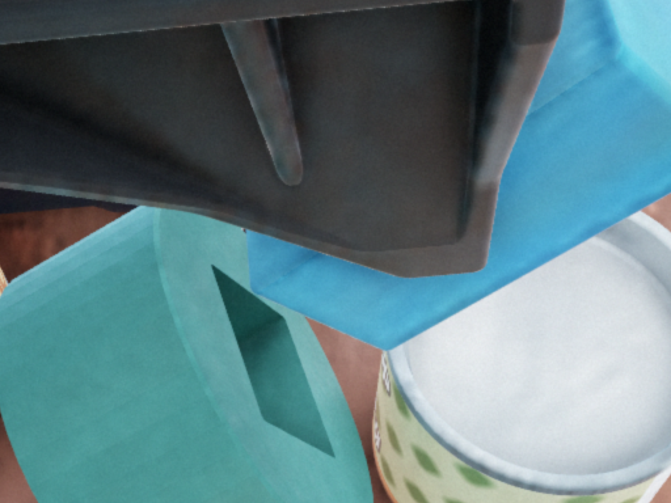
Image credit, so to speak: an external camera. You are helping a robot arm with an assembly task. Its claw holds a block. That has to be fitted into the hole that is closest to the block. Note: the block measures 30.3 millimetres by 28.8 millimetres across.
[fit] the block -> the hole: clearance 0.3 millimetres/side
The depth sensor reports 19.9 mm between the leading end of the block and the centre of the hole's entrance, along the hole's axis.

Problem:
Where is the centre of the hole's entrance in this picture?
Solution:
(274, 363)
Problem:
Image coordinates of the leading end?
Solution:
(310, 246)
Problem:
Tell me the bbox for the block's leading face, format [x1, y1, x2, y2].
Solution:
[236, 134, 384, 356]
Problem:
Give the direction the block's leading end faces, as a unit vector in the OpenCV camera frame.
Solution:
[-0.72, 0.44, 0.54]
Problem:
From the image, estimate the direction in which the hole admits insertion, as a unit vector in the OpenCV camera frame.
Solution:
[-0.86, 0.46, 0.20]
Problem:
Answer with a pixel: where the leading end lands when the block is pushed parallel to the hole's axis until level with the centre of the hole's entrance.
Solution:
(204, 304)
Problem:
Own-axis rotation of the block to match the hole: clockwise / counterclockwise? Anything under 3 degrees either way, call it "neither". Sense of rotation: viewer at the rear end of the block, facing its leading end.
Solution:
counterclockwise
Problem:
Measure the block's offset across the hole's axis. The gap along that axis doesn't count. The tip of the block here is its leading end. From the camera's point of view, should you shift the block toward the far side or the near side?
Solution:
The far side
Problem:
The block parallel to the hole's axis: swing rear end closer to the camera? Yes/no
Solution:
no
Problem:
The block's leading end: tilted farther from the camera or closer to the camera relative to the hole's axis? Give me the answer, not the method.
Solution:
farther
